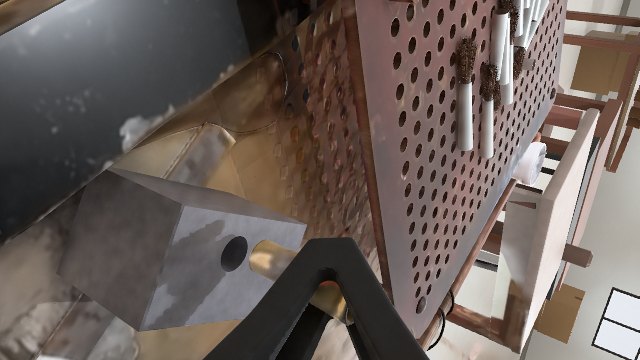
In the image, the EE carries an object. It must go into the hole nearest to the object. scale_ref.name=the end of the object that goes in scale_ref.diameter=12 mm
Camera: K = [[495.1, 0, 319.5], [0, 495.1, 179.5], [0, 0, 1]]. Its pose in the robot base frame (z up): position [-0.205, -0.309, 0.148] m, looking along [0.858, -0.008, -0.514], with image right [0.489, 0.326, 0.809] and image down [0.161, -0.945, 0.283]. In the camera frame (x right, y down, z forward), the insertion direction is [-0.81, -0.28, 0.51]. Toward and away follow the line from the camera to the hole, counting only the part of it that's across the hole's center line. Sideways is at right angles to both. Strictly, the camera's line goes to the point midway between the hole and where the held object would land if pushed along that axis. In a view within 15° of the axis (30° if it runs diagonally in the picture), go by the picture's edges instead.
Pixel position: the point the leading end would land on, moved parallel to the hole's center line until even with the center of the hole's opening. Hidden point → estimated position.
(236,243)
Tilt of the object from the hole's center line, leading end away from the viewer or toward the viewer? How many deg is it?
0.7° toward
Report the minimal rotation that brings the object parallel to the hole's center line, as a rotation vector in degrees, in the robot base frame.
[-1, -1, 0]
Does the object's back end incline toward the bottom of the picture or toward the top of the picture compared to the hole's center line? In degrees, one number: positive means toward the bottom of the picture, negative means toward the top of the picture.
0.6
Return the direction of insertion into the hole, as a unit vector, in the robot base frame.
[0.00, 0.00, -1.00]
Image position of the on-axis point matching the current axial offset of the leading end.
(257,265)
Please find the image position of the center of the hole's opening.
(234,254)
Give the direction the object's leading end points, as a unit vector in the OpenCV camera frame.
[-0.81, -0.30, 0.51]
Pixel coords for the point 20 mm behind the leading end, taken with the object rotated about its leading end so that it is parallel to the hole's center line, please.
(308,278)
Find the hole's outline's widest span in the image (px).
39
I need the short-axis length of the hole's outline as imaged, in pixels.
23
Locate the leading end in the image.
(259,254)
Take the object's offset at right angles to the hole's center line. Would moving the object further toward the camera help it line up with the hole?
No
